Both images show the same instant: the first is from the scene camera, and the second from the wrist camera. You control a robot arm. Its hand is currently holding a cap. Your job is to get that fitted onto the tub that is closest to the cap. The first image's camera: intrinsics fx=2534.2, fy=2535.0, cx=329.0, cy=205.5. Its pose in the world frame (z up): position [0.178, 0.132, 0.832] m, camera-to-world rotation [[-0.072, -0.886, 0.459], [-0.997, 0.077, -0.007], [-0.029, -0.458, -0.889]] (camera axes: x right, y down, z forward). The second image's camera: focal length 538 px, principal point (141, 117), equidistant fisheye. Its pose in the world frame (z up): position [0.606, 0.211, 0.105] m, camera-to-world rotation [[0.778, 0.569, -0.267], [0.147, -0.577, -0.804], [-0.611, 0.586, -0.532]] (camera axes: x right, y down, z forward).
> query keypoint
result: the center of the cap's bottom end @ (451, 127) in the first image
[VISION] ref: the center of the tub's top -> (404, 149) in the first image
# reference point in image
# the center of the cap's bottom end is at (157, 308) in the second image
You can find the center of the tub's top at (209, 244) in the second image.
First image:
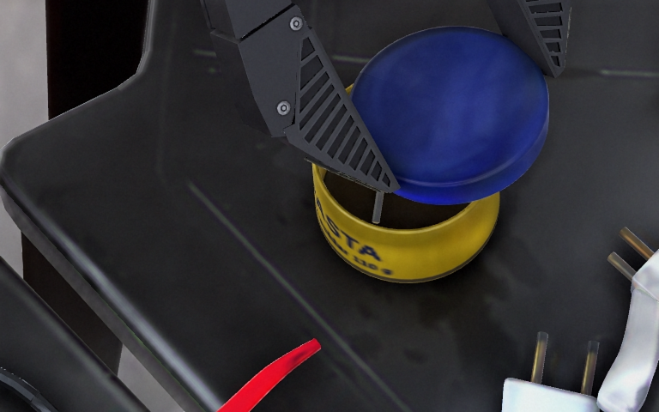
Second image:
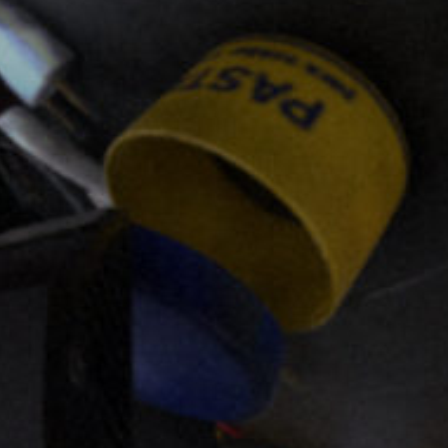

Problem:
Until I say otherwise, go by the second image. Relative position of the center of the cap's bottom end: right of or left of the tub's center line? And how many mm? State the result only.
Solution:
0 mm
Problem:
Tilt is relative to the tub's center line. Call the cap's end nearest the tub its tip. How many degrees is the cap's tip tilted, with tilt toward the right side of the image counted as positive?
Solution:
-9°
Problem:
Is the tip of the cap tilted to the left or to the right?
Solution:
The tip is tilted to the left.
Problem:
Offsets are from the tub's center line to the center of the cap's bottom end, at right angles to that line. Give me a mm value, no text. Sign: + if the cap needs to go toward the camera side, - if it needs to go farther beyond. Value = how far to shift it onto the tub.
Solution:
16
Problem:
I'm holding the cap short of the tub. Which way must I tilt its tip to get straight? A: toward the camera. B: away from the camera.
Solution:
A
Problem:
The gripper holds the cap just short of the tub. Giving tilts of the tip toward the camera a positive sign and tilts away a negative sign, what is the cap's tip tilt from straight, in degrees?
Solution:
-7°
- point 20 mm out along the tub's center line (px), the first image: (403, 122)
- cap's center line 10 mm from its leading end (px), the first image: (448, 109)
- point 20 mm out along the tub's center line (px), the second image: (158, 308)
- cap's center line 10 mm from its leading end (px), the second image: (138, 340)
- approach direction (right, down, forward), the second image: [0.61, -0.59, 0.53]
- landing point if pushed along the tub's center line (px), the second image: (191, 266)
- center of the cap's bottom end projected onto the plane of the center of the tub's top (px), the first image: (450, 147)
